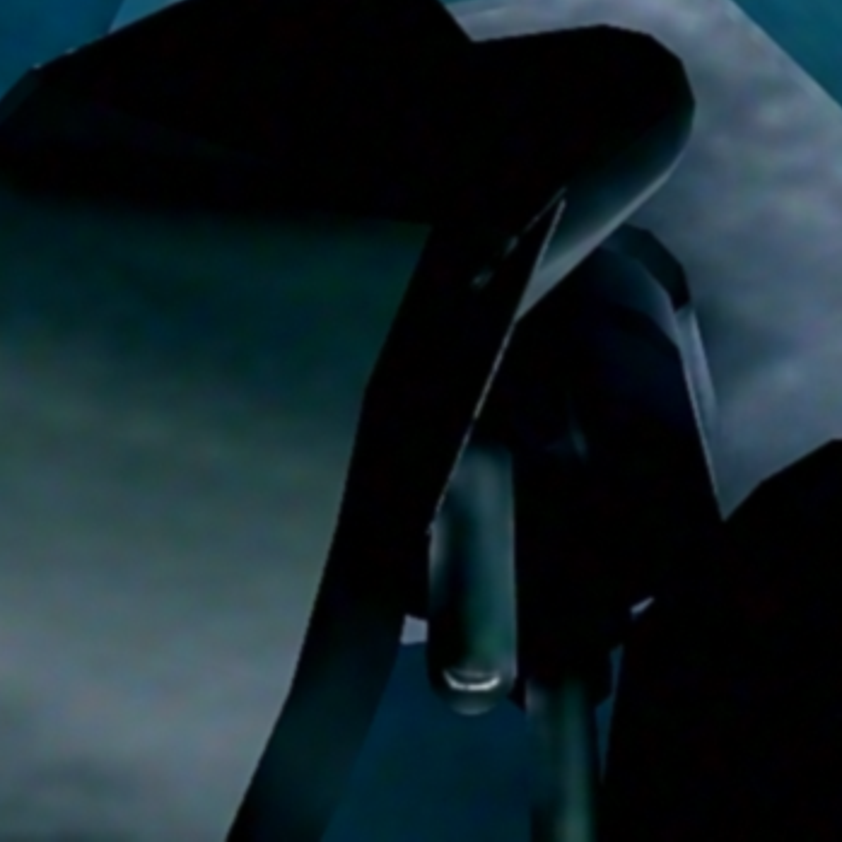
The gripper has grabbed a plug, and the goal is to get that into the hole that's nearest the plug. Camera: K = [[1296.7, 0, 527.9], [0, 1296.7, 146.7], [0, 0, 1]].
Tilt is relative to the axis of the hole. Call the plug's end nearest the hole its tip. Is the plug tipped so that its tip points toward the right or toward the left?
Its tip points toward the left.

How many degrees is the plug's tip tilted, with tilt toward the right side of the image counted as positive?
-2°

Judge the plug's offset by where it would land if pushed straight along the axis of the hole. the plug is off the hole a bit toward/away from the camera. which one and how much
toward, 4.8 mm

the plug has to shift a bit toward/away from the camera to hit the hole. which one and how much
away, 4.8 mm

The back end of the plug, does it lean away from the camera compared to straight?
No

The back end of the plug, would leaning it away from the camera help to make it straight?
Yes
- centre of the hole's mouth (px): (511, 383)
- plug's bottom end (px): (514, 407)
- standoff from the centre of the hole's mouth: 6.3 mm
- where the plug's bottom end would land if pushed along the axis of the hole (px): (515, 336)
